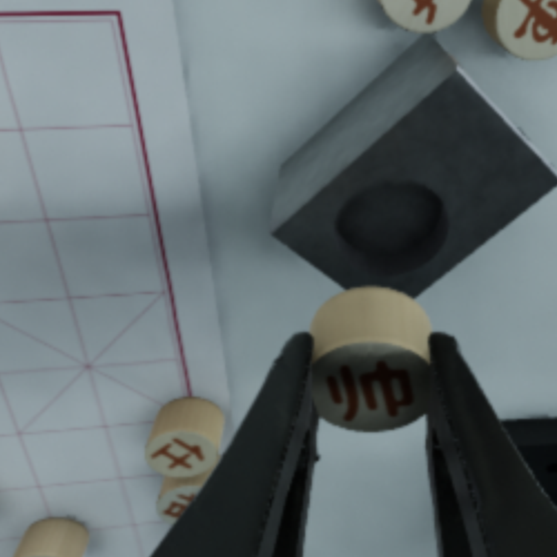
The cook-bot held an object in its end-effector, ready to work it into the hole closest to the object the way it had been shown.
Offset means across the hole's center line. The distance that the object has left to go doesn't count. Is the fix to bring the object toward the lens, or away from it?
Toward the lens, 4.2 mm.
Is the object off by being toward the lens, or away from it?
Away from the lens, 4.2 mm.
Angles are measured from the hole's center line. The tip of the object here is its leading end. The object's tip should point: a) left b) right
a
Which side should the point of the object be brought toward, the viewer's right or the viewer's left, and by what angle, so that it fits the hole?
The viewer's left, 5°
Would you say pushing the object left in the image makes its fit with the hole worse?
Yes
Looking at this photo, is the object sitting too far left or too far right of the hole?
It's sitting too far left.
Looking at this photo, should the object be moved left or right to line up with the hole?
It should be moved right.
